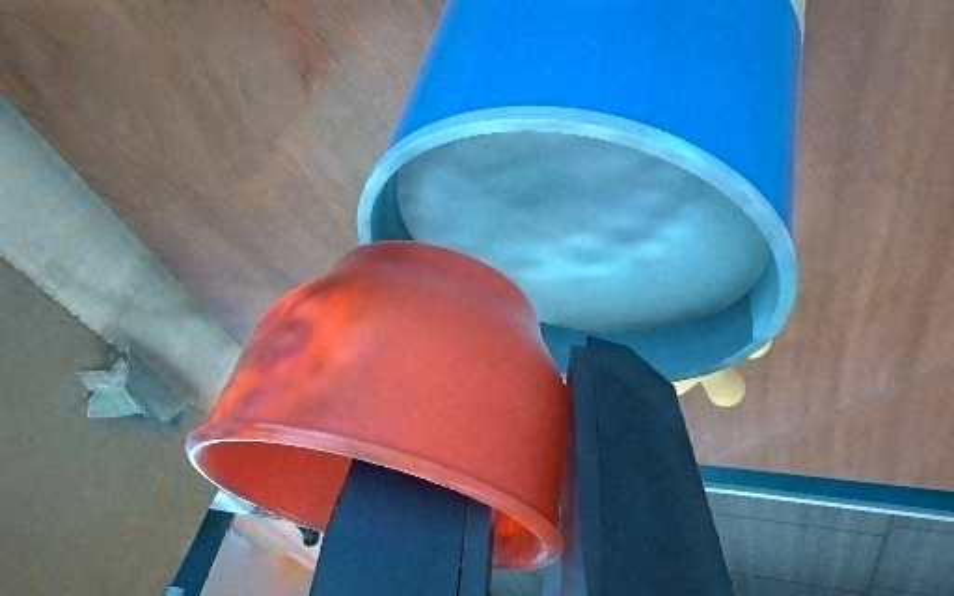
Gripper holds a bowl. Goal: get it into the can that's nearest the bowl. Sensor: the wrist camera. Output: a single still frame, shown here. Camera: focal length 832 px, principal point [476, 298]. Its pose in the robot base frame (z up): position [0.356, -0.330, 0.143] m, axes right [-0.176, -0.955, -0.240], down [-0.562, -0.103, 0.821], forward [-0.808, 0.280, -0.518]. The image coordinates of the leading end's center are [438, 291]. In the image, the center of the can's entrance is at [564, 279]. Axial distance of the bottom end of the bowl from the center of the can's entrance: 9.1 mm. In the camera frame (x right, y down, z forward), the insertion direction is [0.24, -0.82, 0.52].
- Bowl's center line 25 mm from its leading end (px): [387, 459]
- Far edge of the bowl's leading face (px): [432, 334]
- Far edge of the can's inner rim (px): [529, 367]
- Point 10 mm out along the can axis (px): [551, 336]
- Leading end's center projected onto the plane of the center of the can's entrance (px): [454, 240]
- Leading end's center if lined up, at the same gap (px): [552, 331]
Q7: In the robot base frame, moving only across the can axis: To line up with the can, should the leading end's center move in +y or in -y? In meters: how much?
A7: -y, 0.016 m
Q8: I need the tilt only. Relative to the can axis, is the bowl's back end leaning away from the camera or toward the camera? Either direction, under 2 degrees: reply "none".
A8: Away
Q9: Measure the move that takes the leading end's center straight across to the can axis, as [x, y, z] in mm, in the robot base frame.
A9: [-7.1, -15.6, 0.0]
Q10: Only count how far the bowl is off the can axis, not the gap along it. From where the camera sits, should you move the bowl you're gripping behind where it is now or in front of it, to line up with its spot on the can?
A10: Behind
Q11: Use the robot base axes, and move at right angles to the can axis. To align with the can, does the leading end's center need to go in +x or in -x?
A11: -x
